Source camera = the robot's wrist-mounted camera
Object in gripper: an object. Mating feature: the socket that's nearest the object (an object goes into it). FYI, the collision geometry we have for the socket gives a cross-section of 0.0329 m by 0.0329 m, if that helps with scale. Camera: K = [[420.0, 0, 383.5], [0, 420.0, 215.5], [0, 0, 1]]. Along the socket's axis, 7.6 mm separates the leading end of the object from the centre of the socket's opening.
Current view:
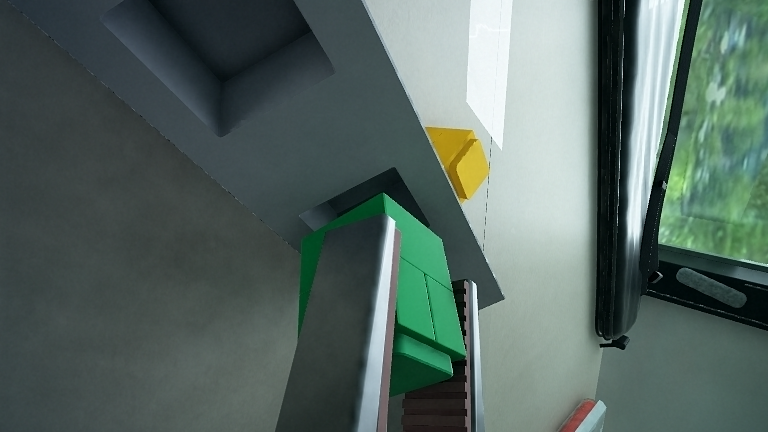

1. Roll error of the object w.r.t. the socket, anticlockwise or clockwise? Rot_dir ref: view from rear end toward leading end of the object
anticlockwise
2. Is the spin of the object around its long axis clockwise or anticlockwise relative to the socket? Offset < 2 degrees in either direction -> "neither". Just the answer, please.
anticlockwise
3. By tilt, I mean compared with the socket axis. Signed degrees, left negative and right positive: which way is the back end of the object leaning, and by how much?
-9°
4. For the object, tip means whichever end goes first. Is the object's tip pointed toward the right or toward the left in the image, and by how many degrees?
Toward the right, 9°
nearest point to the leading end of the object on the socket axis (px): [374, 238]
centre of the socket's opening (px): [368, 220]
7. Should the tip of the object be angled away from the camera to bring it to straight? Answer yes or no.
yes
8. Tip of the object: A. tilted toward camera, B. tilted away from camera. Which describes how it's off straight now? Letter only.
A
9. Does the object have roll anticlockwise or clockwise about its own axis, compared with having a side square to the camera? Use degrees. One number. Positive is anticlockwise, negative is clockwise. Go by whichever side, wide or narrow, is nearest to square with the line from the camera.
+35
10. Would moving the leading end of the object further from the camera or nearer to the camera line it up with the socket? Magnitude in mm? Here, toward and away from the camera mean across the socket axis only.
0 mm
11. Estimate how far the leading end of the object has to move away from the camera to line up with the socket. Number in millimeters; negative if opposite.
0
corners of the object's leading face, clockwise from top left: [300, 239], [382, 191], [442, 239], [366, 276]
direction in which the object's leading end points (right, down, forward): [-0.09, -0.78, 0.62]
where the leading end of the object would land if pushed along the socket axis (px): [368, 221]
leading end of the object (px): [373, 239]
